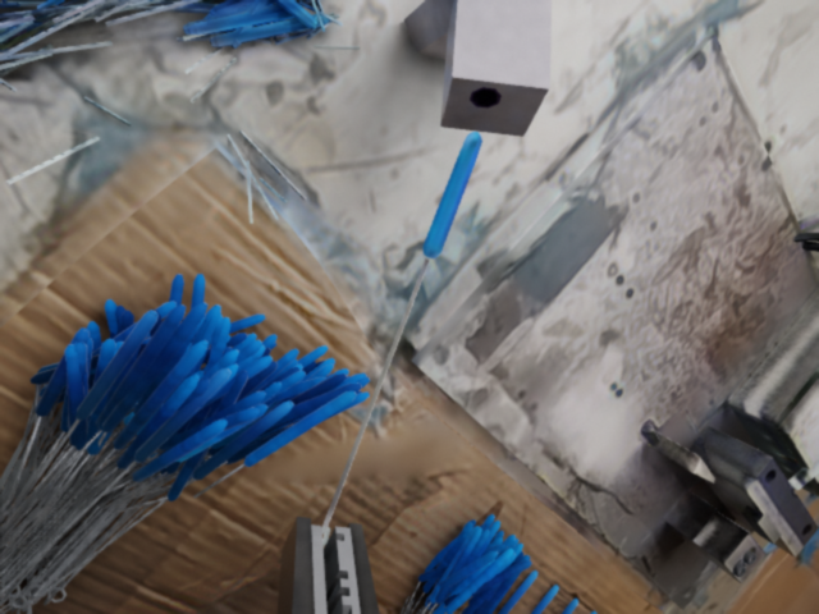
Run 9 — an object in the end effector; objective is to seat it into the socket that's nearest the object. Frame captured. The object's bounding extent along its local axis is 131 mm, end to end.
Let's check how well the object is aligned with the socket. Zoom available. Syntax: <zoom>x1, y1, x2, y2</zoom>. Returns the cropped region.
<zoom>400, 60, 560, 220</zoom>
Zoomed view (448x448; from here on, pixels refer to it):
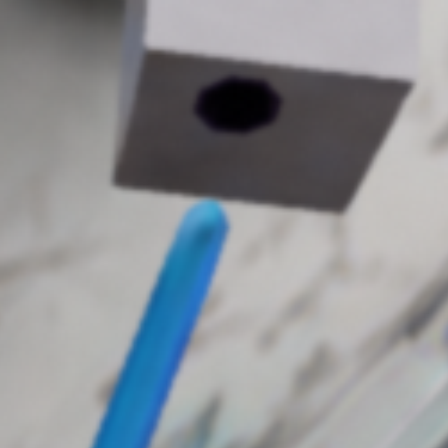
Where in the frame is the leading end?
[212, 207]
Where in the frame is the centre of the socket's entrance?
[237, 106]
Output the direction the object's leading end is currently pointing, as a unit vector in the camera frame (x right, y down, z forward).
[0.35, -0.91, 0.22]
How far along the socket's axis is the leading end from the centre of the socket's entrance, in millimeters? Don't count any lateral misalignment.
12 mm
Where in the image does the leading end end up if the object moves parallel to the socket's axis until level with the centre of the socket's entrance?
[217, 115]
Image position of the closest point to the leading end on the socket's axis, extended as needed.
[232, 199]
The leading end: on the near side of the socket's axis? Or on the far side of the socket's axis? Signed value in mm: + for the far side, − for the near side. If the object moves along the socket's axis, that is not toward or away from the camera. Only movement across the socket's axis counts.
2
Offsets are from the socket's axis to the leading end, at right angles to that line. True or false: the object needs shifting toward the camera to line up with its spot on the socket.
True
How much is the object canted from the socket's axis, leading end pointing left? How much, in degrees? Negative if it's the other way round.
-16
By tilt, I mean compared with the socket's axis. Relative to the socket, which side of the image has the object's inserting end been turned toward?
Right
